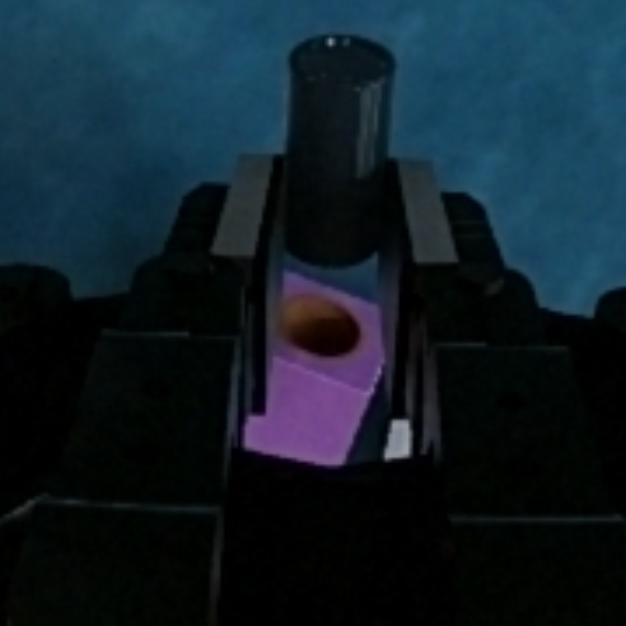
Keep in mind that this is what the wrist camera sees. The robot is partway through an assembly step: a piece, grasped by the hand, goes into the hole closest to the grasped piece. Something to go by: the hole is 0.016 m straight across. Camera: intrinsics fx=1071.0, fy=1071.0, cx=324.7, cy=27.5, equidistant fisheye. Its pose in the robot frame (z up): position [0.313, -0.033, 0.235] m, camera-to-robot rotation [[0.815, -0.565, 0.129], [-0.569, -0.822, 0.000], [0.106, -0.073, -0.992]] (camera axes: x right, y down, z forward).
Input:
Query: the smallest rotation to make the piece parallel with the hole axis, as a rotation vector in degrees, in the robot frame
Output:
[3, 5, -10]

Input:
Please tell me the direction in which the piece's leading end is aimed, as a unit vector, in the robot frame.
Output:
[-0.49, -0.70, -0.52]

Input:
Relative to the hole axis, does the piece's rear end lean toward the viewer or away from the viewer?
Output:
toward

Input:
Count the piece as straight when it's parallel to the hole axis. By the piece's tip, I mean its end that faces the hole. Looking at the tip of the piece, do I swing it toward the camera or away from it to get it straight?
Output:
Toward

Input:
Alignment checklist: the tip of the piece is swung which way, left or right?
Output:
right

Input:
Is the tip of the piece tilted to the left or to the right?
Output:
The tip is tilted to the right.

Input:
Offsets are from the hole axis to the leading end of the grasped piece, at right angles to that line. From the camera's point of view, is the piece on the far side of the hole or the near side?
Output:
The near side

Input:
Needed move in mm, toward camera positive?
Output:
-21.5 mm
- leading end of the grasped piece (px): (330, 237)
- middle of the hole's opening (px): (319, 326)
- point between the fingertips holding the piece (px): (332, 236)
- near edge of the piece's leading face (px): (320, 268)
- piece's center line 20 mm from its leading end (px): (338, 128)
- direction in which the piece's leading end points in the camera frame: [-0.05, 0.89, 0.45]
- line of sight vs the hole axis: 50 degrees
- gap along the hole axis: 36.1 mm
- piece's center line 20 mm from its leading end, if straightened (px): (364, 130)
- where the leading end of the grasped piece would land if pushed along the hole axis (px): (278, 396)
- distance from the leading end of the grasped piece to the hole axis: 21.7 mm
